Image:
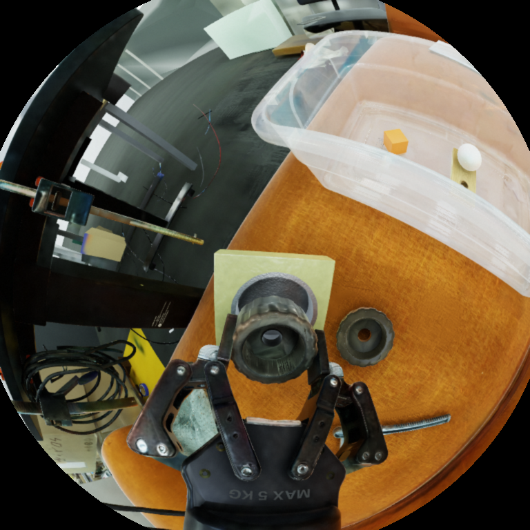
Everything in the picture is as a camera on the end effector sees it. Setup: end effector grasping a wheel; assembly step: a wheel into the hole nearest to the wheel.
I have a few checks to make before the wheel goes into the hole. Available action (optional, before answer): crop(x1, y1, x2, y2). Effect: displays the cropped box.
crop(190, 260, 340, 410)
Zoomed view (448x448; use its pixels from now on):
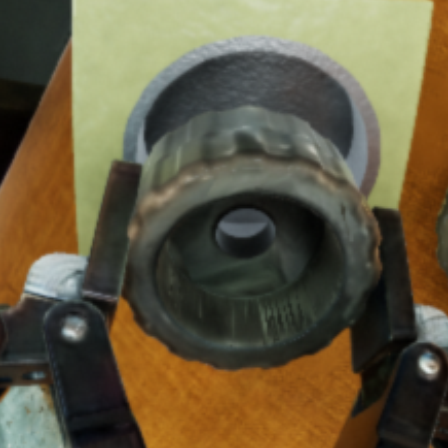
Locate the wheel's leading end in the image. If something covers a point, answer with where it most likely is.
(242, 213)
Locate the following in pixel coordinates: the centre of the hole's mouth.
(253, 162)
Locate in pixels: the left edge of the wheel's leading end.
(130, 223)
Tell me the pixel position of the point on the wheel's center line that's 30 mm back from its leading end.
(251, 277)
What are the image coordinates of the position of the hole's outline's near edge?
(242, 51)
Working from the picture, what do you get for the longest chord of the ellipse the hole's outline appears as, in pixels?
232 px
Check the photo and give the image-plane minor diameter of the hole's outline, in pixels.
205 px
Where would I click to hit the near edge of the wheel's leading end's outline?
(231, 106)
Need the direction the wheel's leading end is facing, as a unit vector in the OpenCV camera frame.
[-0.03, -0.16, 0.99]
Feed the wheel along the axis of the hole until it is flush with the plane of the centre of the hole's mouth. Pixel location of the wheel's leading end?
(241, 191)
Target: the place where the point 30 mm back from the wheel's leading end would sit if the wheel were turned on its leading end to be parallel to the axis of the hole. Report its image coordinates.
(248, 284)
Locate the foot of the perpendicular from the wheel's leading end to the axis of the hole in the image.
(255, 183)
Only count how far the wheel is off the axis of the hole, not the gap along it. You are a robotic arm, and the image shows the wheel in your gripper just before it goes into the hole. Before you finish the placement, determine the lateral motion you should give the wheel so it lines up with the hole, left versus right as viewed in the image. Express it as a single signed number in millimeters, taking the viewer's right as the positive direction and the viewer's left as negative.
+4.2 mm
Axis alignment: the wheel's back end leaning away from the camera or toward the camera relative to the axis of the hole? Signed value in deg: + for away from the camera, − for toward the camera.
-3.7
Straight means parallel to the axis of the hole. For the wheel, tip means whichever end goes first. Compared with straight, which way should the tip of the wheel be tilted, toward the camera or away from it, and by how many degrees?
Toward the camera, 3.7°
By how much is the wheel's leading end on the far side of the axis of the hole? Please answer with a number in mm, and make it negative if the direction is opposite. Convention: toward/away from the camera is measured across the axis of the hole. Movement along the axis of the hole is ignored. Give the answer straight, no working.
8.7
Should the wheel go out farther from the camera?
No
